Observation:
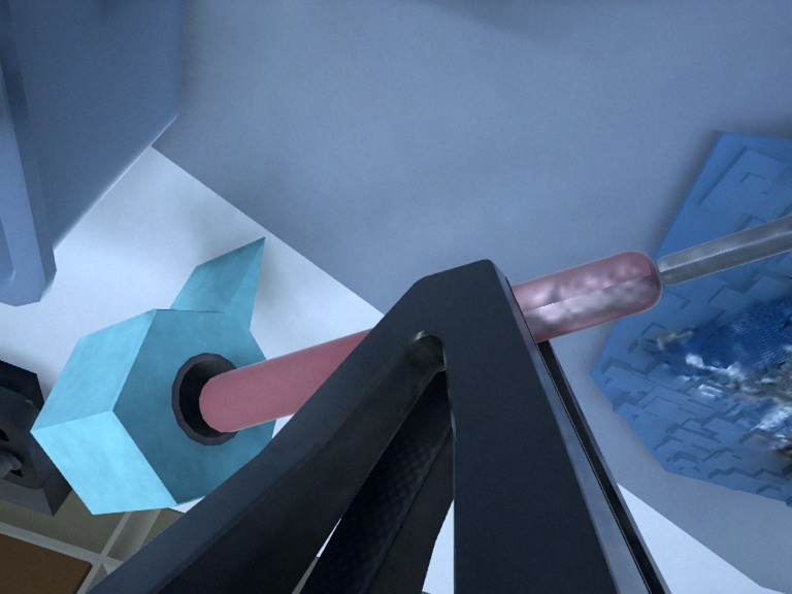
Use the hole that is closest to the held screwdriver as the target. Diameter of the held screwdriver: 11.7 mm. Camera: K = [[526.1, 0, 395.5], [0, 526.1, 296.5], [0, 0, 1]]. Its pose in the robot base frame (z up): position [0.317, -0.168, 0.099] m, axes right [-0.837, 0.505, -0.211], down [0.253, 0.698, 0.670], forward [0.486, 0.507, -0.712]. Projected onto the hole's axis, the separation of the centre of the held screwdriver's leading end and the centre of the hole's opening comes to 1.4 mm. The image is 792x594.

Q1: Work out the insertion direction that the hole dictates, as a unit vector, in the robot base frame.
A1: [1.00, 0.00, 0.00]

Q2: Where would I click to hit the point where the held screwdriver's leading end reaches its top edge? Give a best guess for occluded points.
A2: (211, 379)

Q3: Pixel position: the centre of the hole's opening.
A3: (212, 398)

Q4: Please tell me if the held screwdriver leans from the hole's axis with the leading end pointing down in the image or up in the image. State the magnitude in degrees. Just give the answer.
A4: Down, 3°

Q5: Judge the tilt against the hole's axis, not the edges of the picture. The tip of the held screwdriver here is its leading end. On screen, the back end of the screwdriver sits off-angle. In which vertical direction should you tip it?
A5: Down

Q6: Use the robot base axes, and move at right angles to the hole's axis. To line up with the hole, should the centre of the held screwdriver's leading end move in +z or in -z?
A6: -z

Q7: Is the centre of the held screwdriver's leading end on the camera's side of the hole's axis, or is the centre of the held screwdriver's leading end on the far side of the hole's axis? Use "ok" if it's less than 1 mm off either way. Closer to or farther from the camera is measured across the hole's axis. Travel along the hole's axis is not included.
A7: ok

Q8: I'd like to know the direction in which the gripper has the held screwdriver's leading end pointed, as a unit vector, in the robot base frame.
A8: [1.00, 0.04, 0.04]

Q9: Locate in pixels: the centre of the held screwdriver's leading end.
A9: (217, 405)

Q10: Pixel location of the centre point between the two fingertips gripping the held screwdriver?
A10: (482, 303)

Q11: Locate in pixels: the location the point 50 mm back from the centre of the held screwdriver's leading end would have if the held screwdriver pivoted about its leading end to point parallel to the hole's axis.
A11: (431, 357)

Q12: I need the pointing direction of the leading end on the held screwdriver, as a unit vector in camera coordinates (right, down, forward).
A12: [-0.82, 0.30, 0.48]

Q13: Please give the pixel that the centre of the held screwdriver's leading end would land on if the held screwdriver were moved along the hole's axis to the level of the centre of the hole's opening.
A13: (213, 406)
